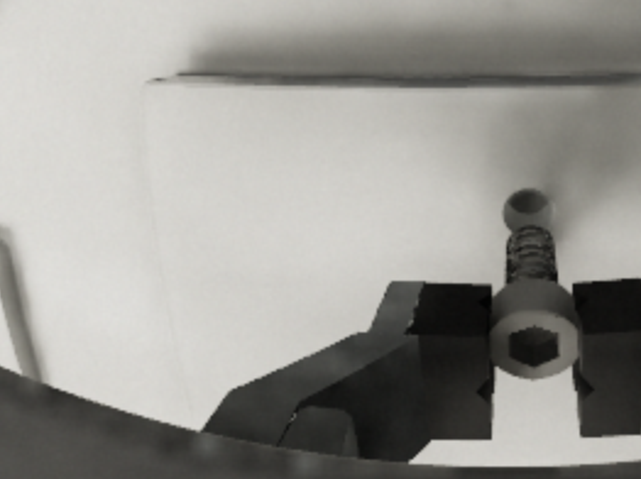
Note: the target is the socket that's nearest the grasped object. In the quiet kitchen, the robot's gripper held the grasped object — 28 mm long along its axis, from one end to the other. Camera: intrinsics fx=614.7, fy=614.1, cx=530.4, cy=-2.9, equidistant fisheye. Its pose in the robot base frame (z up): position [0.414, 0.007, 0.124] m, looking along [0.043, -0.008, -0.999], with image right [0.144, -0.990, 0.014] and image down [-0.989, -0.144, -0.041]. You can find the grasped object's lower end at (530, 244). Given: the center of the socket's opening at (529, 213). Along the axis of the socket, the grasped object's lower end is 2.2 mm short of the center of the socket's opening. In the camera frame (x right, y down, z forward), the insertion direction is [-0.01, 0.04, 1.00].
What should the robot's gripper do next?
Swing the grasped object's tail end 9.8 deg to the near side, pivoting on its leading end. Move the grasped object 5 mm to the near side. Then push it straight in.

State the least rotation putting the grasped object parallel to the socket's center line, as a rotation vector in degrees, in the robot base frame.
[-2, 10, 0]

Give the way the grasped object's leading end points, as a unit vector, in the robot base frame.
[0.17, 0.03, -0.99]

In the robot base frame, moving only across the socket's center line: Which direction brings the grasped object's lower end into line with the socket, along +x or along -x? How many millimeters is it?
5 mm +x
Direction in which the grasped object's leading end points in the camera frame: [-0.02, -0.13, 0.99]
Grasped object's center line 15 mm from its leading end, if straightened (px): (531, 278)
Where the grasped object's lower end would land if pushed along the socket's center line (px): (530, 240)
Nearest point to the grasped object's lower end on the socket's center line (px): (529, 217)
